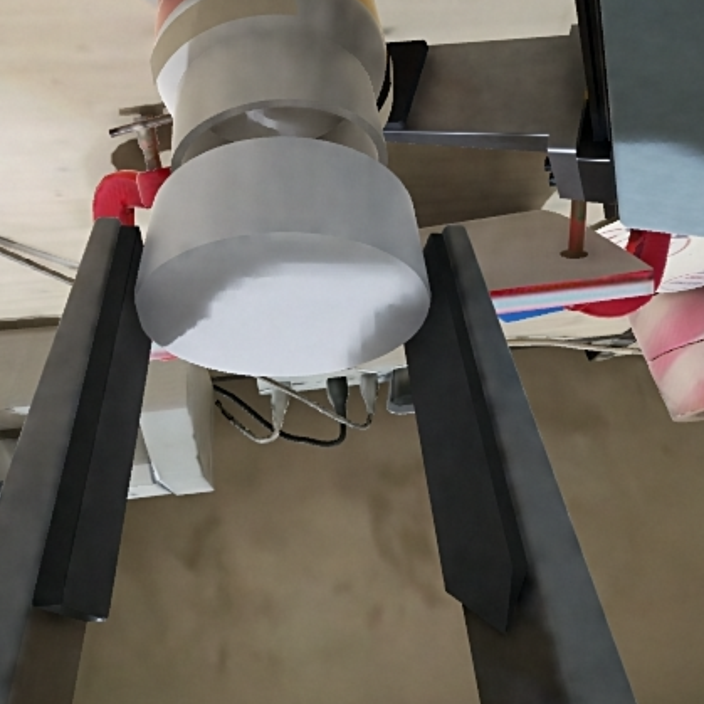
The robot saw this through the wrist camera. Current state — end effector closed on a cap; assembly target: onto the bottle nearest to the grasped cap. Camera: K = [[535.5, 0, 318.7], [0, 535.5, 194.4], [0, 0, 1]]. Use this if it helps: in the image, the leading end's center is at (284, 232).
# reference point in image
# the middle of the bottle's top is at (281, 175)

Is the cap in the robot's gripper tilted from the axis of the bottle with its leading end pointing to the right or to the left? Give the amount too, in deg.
4° right
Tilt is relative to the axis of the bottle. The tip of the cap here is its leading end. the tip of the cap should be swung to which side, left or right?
left
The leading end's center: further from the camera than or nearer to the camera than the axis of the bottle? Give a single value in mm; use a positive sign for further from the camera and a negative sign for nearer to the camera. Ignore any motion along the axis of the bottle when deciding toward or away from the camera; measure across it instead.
0.4
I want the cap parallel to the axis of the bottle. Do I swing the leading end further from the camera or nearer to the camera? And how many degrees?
7° nearer
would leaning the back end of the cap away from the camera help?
yes
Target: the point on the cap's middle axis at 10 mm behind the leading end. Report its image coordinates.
(284, 274)
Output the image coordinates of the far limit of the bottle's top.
(286, 230)
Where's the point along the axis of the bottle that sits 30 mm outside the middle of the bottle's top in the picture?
(294, 305)
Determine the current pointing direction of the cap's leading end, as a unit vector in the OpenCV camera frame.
[-0.04, -0.75, 0.66]
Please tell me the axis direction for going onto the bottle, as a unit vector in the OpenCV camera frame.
[-0.12, -0.82, 0.55]
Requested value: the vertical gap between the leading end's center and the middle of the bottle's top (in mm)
13.9
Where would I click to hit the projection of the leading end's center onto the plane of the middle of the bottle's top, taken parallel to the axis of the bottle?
(279, 176)
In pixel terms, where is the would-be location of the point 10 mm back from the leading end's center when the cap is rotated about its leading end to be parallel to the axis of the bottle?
(289, 276)
